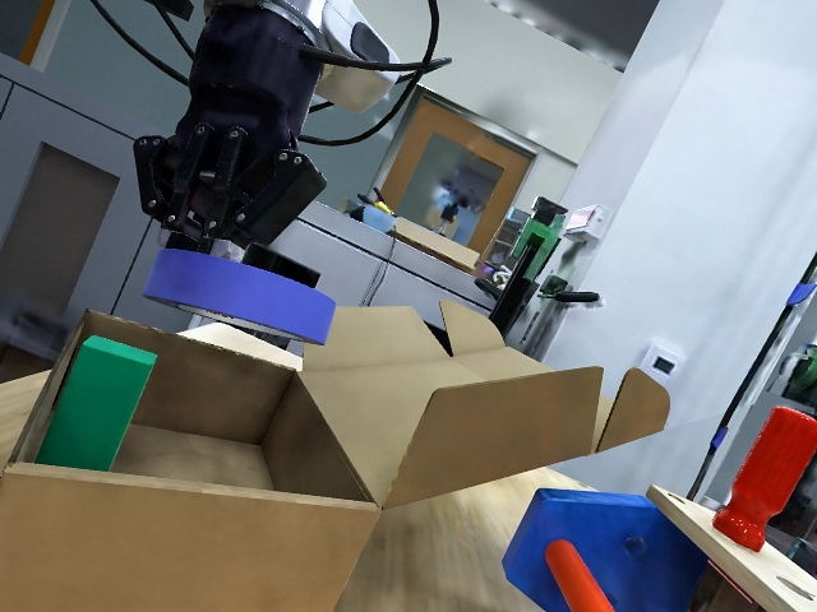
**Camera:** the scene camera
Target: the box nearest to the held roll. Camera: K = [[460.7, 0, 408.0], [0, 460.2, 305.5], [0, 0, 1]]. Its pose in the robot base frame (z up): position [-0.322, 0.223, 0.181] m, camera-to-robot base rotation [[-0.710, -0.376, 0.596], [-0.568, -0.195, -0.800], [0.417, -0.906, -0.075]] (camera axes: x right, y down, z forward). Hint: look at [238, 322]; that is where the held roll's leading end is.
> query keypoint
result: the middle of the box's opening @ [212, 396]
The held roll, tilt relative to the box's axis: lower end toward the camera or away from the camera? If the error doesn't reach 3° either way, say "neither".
Toward

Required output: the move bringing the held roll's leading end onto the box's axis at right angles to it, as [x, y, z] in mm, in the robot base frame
[-13.8, 6.6, 0.0]

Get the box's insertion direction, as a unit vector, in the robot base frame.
[0.00, 0.00, -1.00]

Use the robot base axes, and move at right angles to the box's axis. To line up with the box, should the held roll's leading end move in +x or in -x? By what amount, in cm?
-x, 1.38 cm

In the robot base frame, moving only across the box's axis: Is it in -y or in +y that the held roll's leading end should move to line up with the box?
+y

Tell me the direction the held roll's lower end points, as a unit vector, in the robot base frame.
[-0.29, 0.09, -0.95]

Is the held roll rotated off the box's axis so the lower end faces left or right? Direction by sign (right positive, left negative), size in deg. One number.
5

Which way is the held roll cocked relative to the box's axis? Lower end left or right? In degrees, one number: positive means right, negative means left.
5

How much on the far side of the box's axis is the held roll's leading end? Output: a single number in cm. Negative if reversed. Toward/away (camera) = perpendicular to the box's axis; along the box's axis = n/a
1.51

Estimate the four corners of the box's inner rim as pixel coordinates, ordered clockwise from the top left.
[84, 313], [295, 370], [376, 502], [11, 460]

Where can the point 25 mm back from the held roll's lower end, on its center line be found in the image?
[251, 282]

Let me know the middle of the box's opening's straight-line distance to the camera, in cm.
28.4 cm

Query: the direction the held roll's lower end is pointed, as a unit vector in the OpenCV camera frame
[-0.24, 0.95, -0.17]

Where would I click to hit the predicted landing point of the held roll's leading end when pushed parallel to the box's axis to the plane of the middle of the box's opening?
[212, 385]
